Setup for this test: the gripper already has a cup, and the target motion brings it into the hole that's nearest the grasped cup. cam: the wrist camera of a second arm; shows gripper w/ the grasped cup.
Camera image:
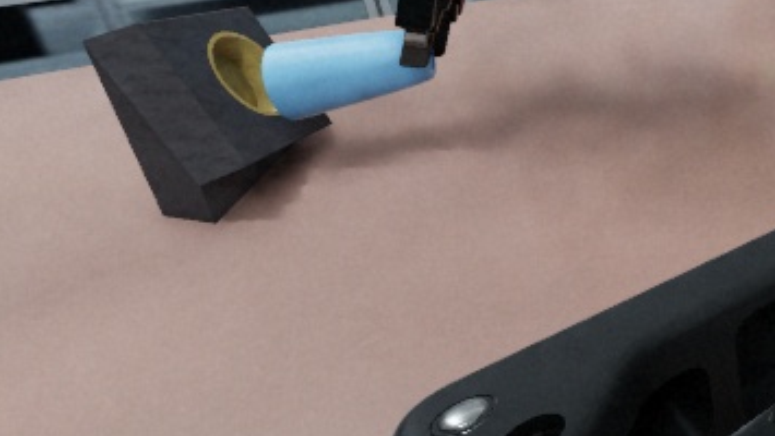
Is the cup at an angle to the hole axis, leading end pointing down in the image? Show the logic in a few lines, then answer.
Leading end at [285, 82]
50 mm back along its center line: [352, 69]
If it were straight, that would be at [346, 59]
The difference has a component of 12.1 px down in the image
At about 1.04 px/mm, that's 12.1 / 1.04 = 11.6 mm
Its tail end leans asin(11.6 / 50) = 13° that way, so its leading end points up in the image
So: No

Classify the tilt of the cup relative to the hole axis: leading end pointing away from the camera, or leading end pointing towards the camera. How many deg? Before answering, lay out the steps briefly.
If it were straight, the cup would be seen about 66° from end-on
It's seen about 70° from end-on
Its tail end leans 70 - 66 = 4° away from the camera, so its leading end points towards the camera
So: 4 degrees towards
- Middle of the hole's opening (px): [252, 73]
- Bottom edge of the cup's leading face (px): [298, 119]
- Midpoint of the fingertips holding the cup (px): [422, 64]
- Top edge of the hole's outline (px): [223, 36]
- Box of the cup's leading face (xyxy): [260, 43, 307, 120]
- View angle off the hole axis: 65 degrees
